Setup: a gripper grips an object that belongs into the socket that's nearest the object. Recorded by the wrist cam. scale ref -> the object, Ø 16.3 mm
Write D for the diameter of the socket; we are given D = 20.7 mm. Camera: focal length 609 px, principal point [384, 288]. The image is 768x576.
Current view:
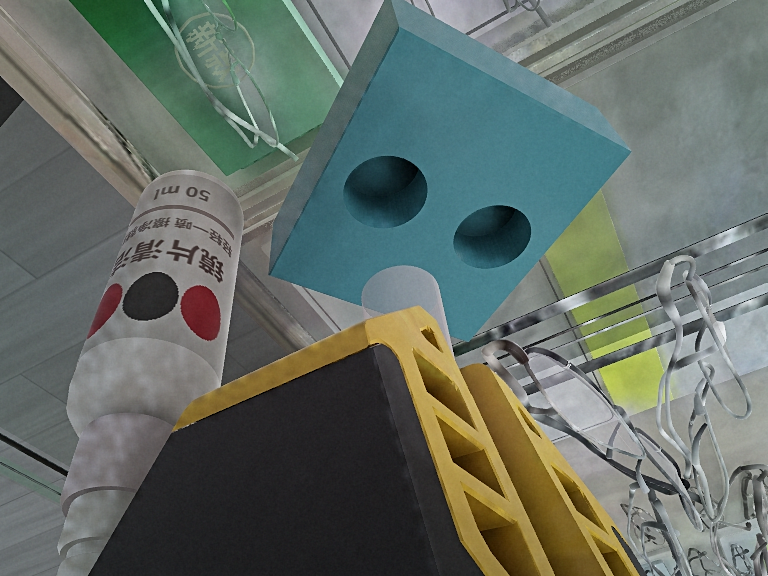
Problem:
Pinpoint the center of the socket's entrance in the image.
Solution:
[385, 193]
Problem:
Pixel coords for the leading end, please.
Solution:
[400, 295]
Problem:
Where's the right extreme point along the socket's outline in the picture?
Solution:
[427, 187]
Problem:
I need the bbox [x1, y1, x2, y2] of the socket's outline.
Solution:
[343, 155, 427, 228]
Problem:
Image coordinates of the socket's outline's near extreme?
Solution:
[379, 156]
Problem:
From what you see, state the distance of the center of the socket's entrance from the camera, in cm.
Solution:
15.1 cm
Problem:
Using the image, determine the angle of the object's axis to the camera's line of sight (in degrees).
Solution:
42°
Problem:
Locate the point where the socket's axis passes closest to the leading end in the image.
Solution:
[398, 280]
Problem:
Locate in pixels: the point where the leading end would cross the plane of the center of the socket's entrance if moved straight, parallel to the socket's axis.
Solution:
[387, 208]
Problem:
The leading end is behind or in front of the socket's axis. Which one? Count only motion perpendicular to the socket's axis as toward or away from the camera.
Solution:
Behind
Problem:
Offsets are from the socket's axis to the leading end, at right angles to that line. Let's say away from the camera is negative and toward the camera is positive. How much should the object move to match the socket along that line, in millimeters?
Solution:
+4 mm
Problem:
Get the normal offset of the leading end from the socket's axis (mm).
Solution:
4 mm
